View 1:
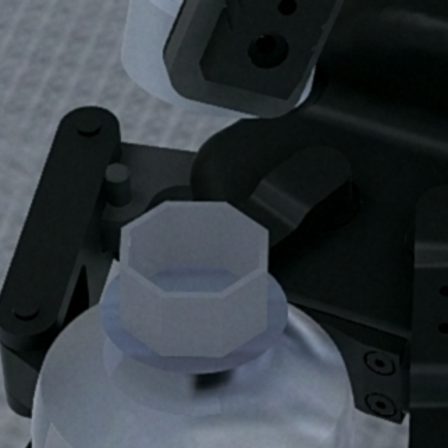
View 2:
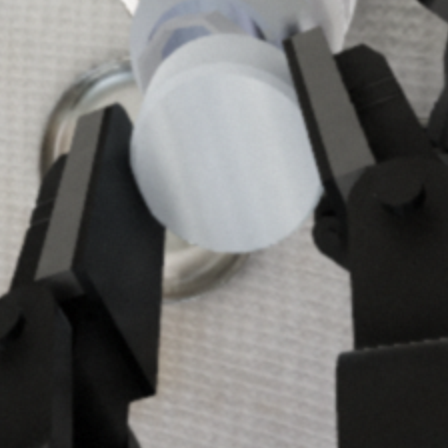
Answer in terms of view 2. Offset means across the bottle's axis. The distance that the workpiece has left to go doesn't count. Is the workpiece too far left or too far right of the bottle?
right

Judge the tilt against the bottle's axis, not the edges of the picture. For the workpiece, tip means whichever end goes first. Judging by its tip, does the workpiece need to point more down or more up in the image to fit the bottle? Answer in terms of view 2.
down

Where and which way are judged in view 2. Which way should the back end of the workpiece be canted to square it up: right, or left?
It should be canted left.
